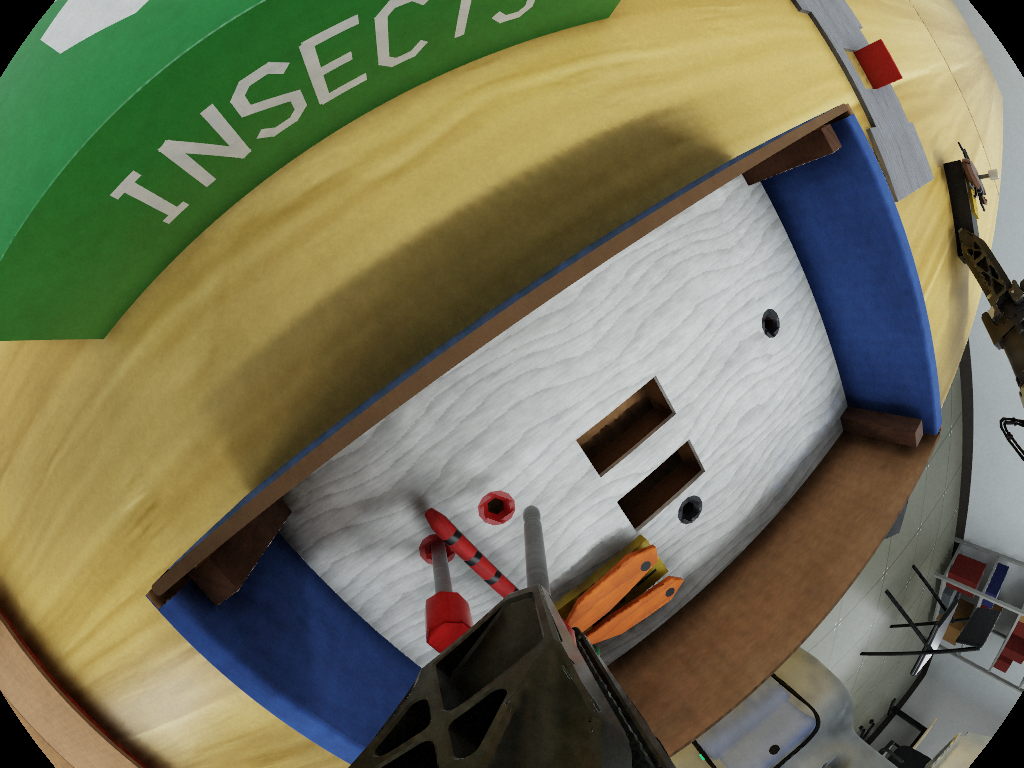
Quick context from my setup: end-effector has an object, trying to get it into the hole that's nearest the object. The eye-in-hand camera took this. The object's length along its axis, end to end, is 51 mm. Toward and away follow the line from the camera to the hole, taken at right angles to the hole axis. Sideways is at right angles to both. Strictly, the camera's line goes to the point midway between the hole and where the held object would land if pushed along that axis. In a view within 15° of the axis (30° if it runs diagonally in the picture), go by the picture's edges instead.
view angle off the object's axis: 31°
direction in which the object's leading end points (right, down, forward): [-0.01, -0.23, 0.97]
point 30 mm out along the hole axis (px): (524, 563)
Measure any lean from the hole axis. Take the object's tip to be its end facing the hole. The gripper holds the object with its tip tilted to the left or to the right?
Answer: The tip is tilted to the right.
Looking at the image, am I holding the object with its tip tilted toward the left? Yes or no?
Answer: No
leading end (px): (530, 507)
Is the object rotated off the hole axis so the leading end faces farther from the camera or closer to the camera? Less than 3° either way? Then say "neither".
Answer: neither
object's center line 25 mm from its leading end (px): (537, 574)
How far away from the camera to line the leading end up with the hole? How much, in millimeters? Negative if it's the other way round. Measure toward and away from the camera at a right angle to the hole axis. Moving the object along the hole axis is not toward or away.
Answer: 2
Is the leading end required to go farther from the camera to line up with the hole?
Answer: yes
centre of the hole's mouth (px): (496, 508)
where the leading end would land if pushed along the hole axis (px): (518, 489)
